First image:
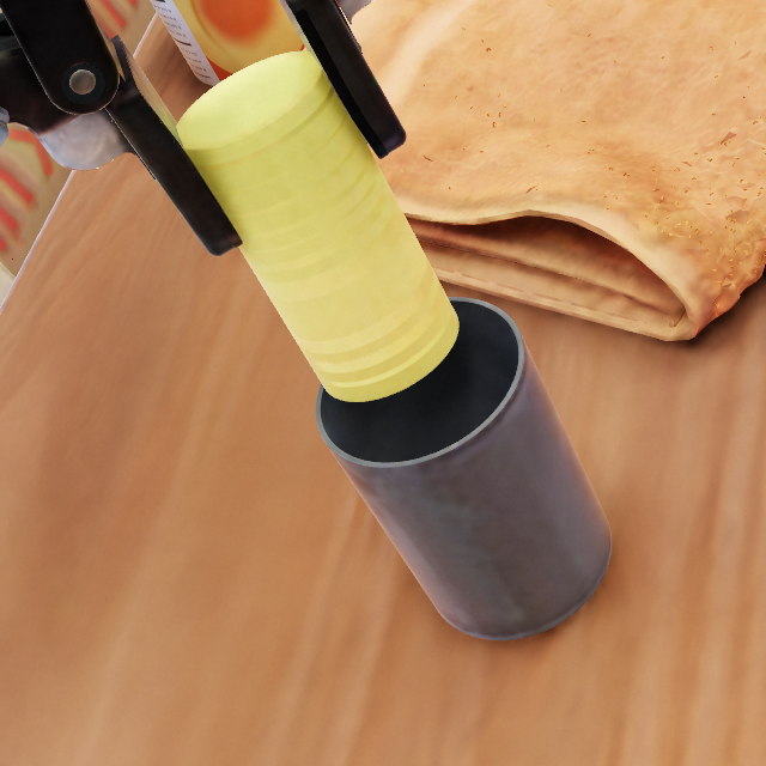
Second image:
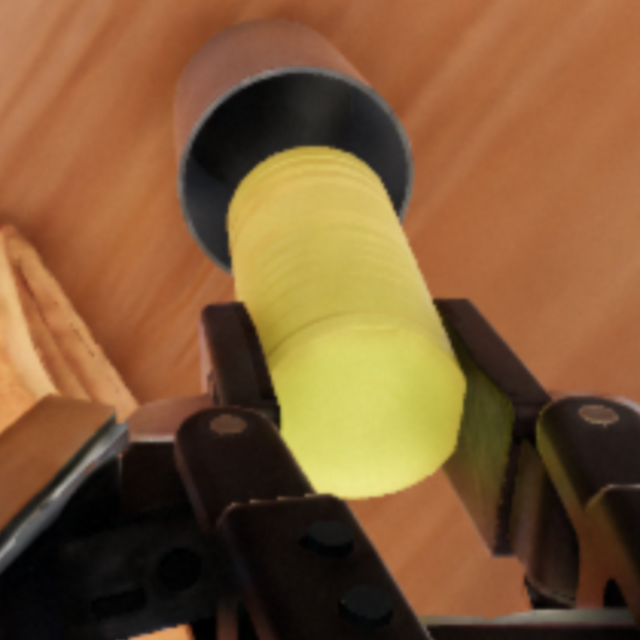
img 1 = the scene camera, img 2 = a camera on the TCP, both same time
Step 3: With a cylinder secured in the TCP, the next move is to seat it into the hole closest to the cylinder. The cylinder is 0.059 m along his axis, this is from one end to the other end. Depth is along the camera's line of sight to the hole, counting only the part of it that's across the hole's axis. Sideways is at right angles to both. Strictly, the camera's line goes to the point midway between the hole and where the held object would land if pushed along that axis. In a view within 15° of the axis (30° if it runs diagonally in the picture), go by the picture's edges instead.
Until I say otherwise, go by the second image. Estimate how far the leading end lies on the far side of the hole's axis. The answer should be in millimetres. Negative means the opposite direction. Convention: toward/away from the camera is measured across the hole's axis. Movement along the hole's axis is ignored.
5.9
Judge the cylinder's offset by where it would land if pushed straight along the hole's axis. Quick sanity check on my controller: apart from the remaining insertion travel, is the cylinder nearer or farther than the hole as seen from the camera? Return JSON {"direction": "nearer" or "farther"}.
{"direction": "farther"}
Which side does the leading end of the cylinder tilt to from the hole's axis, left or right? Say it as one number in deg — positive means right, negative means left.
4
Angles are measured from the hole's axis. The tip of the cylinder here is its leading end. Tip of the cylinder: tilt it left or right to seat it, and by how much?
Left by 4°
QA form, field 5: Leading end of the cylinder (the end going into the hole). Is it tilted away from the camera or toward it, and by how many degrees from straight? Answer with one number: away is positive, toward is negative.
-8°
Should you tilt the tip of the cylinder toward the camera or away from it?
away
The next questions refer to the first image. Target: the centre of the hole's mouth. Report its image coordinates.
[417, 378]
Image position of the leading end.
[390, 351]
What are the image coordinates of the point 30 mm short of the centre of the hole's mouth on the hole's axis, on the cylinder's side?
[356, 270]
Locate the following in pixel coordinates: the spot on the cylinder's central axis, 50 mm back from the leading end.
[271, 142]
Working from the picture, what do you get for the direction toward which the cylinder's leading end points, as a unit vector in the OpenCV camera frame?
[0.42, 0.73, 0.54]
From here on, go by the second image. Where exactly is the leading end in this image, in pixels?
[307, 219]
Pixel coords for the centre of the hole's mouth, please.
[295, 183]
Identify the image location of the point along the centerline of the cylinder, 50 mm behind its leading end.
[350, 378]
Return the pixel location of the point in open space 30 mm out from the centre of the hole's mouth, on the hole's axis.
[317, 237]
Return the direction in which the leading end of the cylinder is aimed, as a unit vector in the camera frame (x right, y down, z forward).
[0.04, -0.49, 0.87]
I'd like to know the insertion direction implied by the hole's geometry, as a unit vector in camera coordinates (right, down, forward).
[0.04, -0.36, 0.93]
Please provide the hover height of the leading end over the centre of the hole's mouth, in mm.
4.8 mm
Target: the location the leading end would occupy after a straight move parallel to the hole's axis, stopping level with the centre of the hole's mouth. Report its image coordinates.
[304, 211]
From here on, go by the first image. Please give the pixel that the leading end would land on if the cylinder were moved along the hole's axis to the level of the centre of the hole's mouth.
[399, 367]
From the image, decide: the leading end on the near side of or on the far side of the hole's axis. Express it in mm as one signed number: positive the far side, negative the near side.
5.6
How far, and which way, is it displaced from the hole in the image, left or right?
2.0 mm left
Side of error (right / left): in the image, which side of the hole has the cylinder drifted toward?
Left
